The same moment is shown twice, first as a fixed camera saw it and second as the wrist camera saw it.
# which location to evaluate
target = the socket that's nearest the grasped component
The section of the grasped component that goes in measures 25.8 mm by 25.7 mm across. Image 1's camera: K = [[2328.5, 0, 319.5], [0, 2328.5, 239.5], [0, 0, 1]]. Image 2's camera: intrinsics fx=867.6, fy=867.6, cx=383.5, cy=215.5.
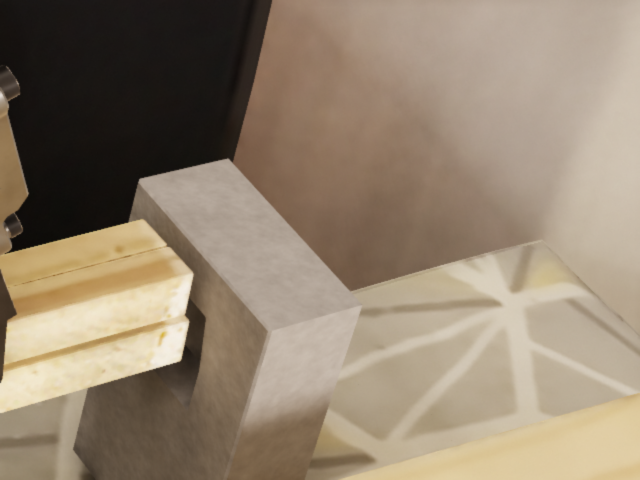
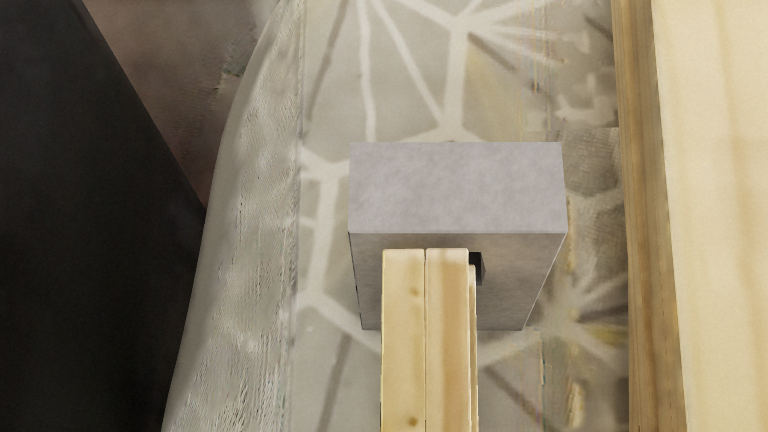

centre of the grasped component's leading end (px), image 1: (163, 288)
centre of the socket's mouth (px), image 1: (168, 331)
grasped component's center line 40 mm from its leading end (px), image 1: (22, 327)
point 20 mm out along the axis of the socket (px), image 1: (100, 349)
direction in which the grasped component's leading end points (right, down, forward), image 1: [0.80, -0.22, 0.56]
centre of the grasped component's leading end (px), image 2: (430, 263)
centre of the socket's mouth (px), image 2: (437, 269)
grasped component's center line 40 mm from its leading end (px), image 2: (431, 403)
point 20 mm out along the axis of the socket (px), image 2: (438, 334)
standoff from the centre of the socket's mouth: 2.7 mm
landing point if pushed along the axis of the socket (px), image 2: (430, 254)
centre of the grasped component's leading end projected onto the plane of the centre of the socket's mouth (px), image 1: (172, 286)
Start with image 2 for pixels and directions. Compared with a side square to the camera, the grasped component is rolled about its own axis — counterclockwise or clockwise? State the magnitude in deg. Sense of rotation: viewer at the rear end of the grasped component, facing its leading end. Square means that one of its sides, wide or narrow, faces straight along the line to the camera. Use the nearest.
counterclockwise, 1°
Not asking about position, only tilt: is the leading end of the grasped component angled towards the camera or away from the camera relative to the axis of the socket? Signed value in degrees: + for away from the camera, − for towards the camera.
-1
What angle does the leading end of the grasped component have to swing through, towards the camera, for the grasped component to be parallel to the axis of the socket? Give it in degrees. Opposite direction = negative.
-1
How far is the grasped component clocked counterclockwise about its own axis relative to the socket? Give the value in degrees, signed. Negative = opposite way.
3
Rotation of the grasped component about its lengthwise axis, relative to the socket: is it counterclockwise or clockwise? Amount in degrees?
counterclockwise, 3°
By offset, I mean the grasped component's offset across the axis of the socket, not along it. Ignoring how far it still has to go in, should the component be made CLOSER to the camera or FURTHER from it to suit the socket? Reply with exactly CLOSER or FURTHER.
FURTHER
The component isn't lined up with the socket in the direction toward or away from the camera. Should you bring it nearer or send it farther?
Farther
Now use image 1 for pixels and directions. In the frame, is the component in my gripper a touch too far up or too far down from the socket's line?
up
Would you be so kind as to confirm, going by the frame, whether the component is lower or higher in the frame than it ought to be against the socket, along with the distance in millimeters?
Higher, 10.4 mm
